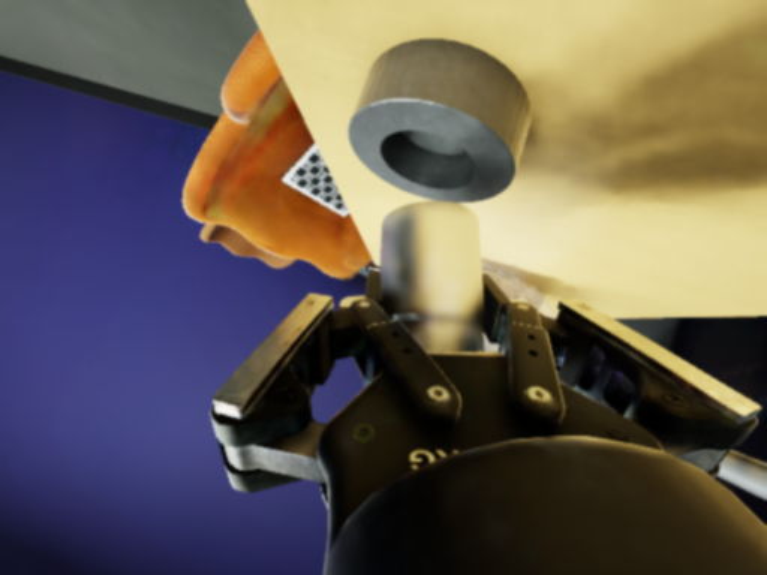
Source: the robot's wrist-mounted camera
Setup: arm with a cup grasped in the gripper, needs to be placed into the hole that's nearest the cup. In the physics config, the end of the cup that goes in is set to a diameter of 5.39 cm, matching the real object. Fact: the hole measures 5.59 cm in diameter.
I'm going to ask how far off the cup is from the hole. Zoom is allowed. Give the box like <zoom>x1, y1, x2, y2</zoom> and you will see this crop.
<zoom>290, 30, 650, 390</zoom>
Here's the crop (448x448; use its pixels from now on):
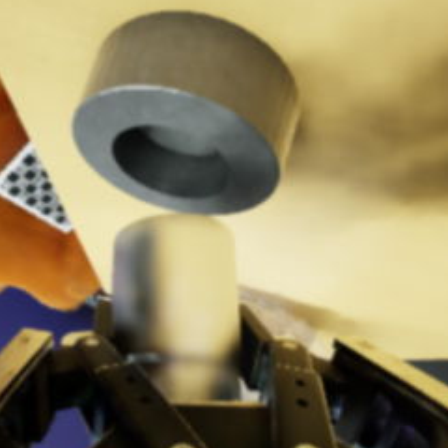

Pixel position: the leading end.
[172, 234]

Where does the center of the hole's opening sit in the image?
[170, 167]

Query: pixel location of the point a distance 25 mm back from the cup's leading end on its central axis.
[173, 288]

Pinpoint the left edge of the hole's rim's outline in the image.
[111, 149]

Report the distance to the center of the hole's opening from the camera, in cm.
18.6 cm

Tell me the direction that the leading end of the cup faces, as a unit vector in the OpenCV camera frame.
[0.01, -0.99, 0.16]

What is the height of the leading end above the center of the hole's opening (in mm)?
29

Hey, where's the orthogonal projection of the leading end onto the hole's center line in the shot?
[150, 226]

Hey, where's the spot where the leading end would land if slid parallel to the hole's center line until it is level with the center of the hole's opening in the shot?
[191, 174]

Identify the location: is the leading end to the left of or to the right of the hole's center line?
right

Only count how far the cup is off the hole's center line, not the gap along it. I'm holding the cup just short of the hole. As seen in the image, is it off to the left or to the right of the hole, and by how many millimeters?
To the right, 11 mm

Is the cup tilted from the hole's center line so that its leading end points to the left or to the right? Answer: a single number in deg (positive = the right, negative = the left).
-18

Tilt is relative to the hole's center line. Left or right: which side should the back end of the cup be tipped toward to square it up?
Left

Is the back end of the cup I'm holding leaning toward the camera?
Yes.
